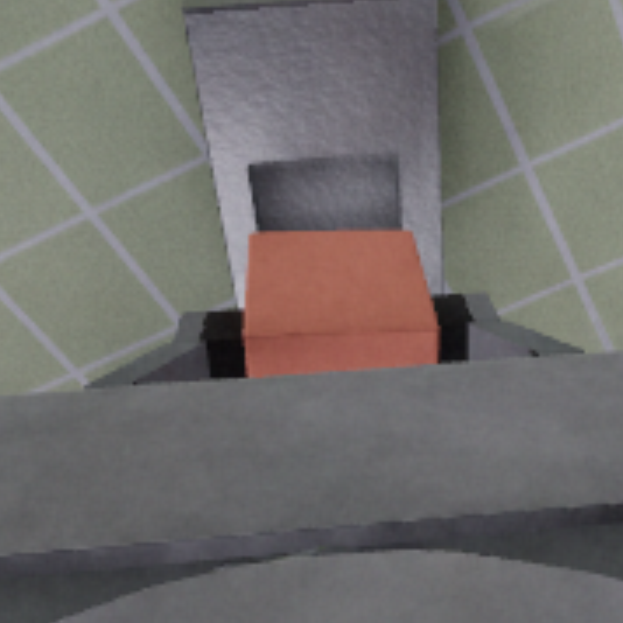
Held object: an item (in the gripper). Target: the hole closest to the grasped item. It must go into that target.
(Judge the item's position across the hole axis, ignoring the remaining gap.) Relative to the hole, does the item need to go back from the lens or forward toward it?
Back from the lens, 2.0 mm.
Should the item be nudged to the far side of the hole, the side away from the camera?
Yes
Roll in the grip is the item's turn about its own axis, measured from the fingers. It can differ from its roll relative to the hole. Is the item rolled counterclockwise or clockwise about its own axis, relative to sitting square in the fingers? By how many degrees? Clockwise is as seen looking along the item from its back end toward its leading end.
2° clockwise
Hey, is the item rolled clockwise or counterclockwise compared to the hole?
clockwise
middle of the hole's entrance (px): (329, 222)
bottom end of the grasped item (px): (333, 298)
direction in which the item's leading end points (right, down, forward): [-0.10, -0.53, 0.84]
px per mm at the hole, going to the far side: 3.4
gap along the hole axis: 35.2 mm
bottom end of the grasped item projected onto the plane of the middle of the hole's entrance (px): (328, 216)
